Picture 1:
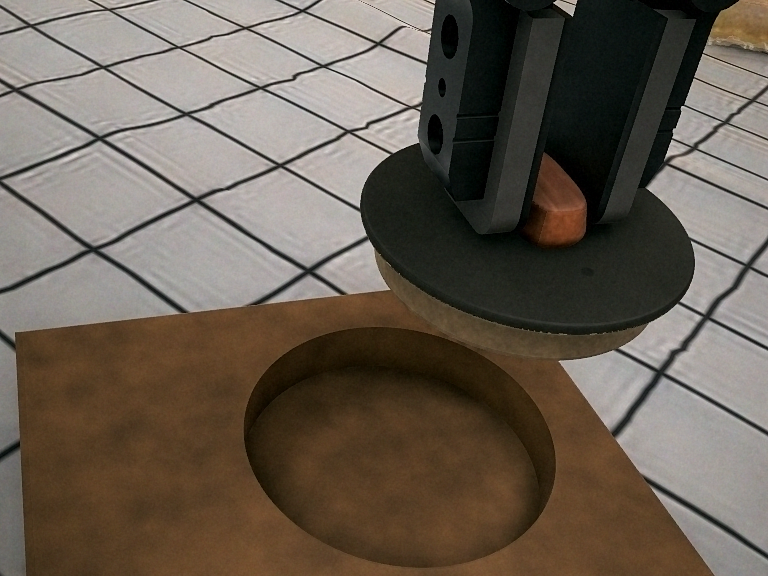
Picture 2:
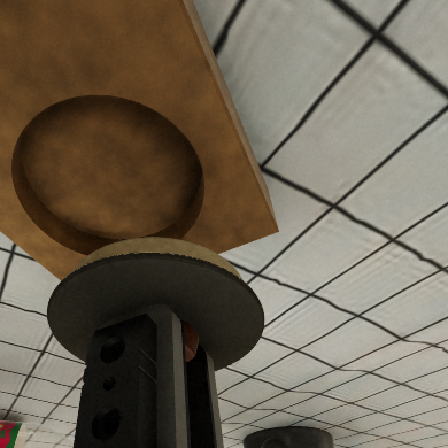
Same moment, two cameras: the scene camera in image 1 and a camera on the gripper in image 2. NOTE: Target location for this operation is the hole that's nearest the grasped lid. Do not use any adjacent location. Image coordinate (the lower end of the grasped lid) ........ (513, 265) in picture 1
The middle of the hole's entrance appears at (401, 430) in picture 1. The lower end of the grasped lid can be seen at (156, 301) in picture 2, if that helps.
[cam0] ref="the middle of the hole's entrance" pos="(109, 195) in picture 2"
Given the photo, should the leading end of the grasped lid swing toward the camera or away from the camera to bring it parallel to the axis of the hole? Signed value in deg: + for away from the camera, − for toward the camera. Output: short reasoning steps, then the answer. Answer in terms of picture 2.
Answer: Leading end at (156, 301)
10 mm back along its center line: (154, 329)
If it were straight, that would be at (155, 329)
The difference has a component of 0.3 px toward the camera
At about 1.91 px/mm, that's 0.3 / 1.91 = 0.2 mm
Its tail end leans asin(0.2 / 10) = 1° that way, so its leading end points away from the camera
Final answer: -1
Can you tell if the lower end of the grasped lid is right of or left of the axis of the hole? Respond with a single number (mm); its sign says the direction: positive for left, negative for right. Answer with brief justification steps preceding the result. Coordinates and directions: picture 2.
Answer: Leading end at (156, 301), hole at (109, 195)
Gap along the axis ≈ 32.9 mm
Pushed straight in, it lands at (158, 227)
Its miss has a component of 51.6 px right
Scale that way ≈ 2.94 px/mm
Offset = 51.6 / 2.94 = 17.6 mm
Final answer: -17.6
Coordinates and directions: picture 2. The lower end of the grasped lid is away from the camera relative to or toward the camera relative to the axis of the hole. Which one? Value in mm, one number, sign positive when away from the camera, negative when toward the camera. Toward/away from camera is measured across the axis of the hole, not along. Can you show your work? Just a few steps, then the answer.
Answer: Picture 2: leading end at (156, 301), hole at (109, 195)
Picture 1: leading end at (513, 265), hole at (401, 430)
Let g be the gap along the axis, d the offset away from picture 2's camera, and s the offset to the right in picture 2
s ≈ 17.5 mm
In picture 2 it looks 27.5 mm out along the axis: 0.61 g + 0.79 d - 0.09 s = 27.5
In picture 1 it looks 13.3 mm across the axis (right is positive): 0.99 d + 0.11 s = 13.3
Solving: g = 32.8 mm, d = 11.5 mm
Final answer: +11.5
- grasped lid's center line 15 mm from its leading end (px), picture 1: (532, 198)
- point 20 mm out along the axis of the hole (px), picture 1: (419, 355)
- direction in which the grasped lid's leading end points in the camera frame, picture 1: [-0.13, 0.78, 0.62]
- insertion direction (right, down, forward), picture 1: [-0.15, 0.78, 0.61]
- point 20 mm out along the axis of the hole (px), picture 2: (102, 237)
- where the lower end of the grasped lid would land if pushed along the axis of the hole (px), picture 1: (476, 390)
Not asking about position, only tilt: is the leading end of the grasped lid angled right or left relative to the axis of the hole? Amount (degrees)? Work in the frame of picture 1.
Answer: 1° right
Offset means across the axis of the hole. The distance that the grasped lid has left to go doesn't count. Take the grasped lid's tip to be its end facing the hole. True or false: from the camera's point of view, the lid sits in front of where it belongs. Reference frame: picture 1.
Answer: False
